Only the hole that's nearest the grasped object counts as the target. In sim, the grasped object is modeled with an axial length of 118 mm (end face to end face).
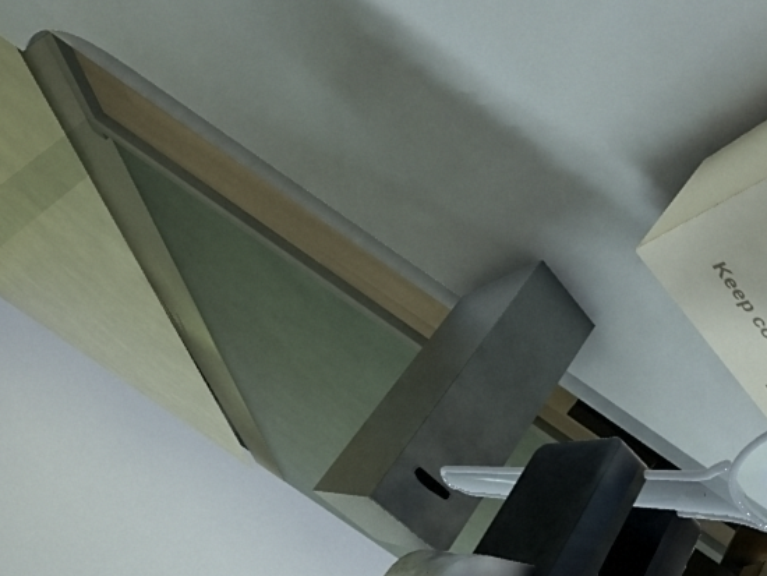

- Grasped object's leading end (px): (448, 481)
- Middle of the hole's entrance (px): (431, 484)
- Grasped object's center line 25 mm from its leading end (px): (507, 484)
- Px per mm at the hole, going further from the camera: 3.7
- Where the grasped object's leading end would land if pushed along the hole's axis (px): (441, 481)
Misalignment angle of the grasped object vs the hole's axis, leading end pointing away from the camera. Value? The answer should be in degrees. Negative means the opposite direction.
-1
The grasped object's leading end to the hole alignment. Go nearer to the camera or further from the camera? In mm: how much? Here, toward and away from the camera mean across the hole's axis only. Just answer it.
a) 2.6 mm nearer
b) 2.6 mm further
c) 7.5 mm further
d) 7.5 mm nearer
a
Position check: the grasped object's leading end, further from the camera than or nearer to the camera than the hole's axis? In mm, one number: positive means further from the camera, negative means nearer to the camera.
+2.6
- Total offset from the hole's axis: 2.8 mm
